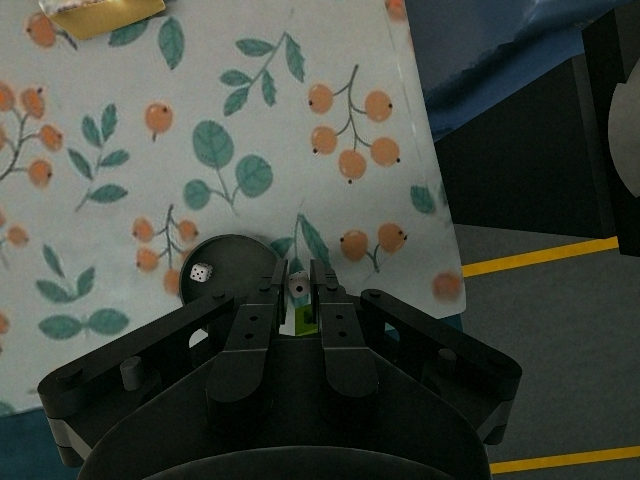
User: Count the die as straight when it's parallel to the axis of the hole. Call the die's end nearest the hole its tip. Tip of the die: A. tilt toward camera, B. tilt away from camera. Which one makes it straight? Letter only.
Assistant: B

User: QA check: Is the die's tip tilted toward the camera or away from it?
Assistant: The tip is tilted 6° toward the camera.

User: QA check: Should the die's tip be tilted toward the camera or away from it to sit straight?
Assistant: The tip should be tilted 6° away from the camera.

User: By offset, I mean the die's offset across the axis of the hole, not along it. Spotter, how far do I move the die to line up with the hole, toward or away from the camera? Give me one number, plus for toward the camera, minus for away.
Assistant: +2 mm

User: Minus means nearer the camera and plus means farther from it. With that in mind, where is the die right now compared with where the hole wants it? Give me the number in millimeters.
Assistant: +2 mm
